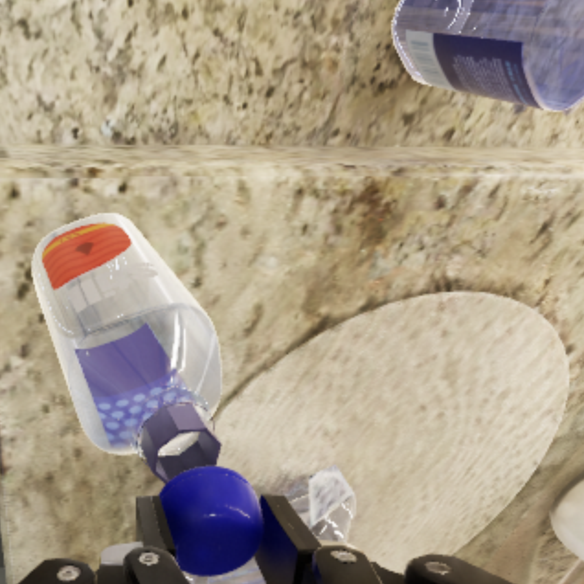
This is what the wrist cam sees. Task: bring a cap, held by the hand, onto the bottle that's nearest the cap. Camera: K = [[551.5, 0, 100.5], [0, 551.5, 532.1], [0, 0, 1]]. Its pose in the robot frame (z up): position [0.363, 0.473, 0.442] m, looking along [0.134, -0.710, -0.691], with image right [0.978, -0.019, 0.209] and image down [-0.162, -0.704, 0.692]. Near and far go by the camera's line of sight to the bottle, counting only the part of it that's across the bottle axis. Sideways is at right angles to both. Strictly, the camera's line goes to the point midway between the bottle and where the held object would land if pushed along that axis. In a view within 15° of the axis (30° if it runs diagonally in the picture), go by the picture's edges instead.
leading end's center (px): [203, 502]
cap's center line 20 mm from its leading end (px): [213, 548]
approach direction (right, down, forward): [-0.21, -0.69, 0.69]
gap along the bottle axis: 28.2 mm
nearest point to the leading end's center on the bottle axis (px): [214, 510]
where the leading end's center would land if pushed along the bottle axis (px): [176, 450]
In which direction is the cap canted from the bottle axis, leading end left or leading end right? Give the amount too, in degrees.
right, 10 degrees
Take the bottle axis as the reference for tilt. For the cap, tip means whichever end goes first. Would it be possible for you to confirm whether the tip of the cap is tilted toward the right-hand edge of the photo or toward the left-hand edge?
It is tilted toward the right-hand edge.
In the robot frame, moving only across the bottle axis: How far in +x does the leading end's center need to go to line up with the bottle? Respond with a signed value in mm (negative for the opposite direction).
4.0
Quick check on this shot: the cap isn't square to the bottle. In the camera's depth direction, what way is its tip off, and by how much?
Away from the camera, 5°
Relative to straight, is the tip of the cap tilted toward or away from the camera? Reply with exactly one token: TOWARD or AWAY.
AWAY
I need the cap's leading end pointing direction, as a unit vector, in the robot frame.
[0.20, 0.00, -0.98]
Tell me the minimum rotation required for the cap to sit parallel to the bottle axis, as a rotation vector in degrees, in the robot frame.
[0, 11, 0]
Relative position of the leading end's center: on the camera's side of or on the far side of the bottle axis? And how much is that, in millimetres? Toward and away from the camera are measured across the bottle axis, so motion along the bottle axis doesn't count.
camera's side, 5.8 mm
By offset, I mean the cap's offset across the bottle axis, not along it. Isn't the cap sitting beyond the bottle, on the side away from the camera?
No
